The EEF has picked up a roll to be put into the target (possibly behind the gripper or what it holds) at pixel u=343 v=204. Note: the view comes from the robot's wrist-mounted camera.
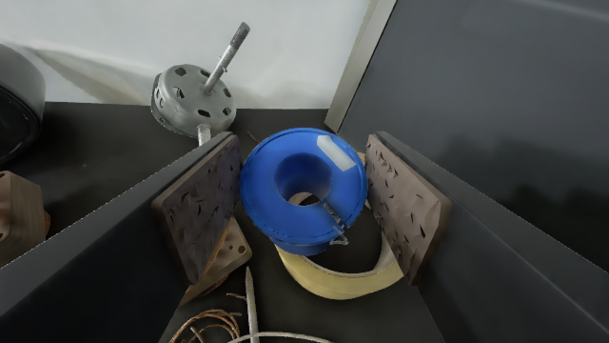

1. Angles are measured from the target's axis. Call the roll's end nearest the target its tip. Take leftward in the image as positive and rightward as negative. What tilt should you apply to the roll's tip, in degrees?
-1.9°

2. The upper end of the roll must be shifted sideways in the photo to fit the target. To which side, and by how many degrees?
Left, 1.9°

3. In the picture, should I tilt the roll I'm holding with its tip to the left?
No

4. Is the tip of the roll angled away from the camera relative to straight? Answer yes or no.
yes

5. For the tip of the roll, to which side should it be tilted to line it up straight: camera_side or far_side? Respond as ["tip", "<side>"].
["tip", "camera_side"]

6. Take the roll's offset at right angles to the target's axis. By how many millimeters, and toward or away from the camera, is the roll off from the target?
12 mm toward the camera.

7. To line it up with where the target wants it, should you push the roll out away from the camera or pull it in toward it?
Push out

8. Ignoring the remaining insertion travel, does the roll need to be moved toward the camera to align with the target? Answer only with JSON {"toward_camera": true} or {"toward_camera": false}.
{"toward_camera": false}

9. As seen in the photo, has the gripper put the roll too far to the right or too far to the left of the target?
It has put it too far to the left.

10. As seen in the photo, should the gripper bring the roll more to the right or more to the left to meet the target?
It should bring it more to the right.
